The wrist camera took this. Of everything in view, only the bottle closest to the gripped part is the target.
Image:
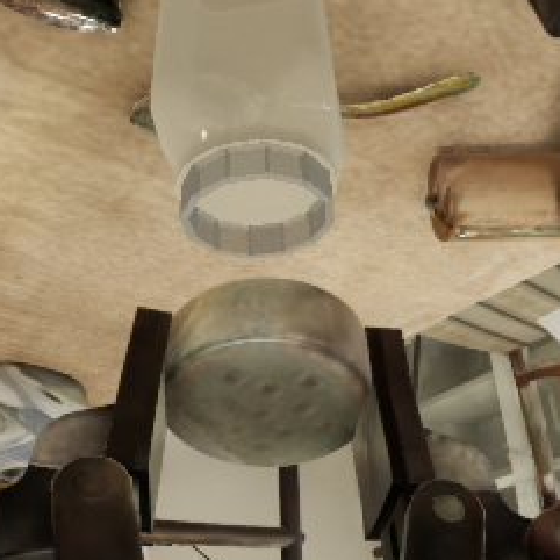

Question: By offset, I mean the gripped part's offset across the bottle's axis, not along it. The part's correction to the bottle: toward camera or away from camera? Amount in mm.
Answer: Away from camera, 1.6 mm.
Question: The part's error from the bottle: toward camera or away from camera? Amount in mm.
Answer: Toward camera, 1.6 mm.
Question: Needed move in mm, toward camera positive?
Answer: -1.6 mm
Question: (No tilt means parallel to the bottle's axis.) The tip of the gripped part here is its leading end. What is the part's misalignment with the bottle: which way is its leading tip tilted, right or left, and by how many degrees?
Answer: Right, 3 degrees
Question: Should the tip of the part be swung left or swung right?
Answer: It should be swung left.
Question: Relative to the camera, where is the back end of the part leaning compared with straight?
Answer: Toward the camera
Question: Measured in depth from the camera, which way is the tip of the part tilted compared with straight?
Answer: Away from the camera
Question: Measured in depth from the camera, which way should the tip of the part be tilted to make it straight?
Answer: Toward the camera
